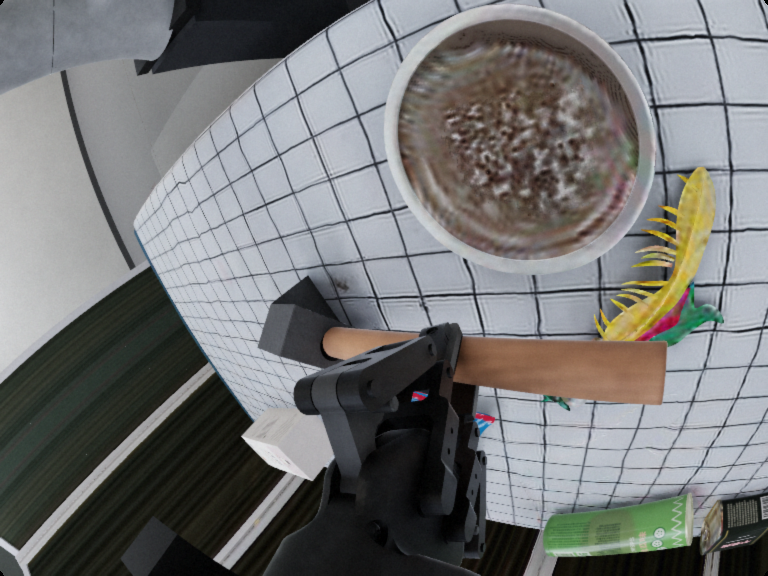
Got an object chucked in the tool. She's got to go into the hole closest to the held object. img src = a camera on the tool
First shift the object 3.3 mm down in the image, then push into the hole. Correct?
Yes. It's already straight, so go ahead.
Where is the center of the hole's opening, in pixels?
(333, 345)
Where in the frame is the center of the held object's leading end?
(335, 342)
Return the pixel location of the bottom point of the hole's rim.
(330, 360)
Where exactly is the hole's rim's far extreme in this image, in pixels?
(346, 348)
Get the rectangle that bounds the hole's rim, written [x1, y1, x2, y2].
[320, 330, 346, 361]
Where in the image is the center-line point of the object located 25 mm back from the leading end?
(352, 344)
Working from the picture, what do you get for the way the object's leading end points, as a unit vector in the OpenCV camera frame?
[-0.65, 0.05, 0.76]
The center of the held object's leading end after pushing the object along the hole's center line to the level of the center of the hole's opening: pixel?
(334, 341)
